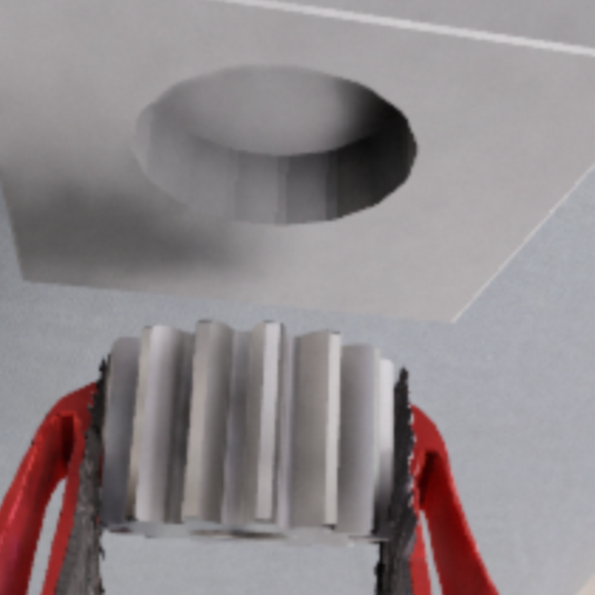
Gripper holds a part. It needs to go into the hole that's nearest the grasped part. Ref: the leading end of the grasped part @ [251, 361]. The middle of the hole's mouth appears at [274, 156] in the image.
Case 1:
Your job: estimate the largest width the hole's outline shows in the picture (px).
283 px

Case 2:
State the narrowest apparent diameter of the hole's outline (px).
158 px

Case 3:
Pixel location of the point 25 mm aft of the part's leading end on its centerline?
[241, 531]

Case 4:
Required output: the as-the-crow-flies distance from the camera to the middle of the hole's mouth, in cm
15.0 cm

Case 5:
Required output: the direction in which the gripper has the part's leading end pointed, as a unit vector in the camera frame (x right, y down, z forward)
[0.04, -0.95, 0.30]

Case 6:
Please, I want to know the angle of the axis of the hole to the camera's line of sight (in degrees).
57°

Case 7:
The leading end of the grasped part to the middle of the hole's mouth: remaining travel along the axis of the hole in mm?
34.7 mm

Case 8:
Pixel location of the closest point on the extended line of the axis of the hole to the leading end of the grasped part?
[267, 356]

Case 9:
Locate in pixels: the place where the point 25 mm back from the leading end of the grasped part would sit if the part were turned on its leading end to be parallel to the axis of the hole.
[243, 529]

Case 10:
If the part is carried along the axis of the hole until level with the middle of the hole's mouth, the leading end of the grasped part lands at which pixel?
[260, 164]

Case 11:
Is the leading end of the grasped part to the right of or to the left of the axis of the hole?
left

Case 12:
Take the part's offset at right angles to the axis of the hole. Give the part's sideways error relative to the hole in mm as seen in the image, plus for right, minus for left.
-2.3 mm

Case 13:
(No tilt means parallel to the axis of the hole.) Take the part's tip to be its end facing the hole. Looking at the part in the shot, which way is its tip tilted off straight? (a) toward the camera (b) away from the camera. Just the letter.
a

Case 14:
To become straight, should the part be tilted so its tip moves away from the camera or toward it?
It should be tilted so its tip moves away from the camera.

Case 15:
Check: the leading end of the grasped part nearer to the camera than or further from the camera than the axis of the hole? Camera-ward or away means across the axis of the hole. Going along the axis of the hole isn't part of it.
further

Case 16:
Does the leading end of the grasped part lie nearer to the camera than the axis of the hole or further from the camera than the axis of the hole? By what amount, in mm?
further, 2.5 mm
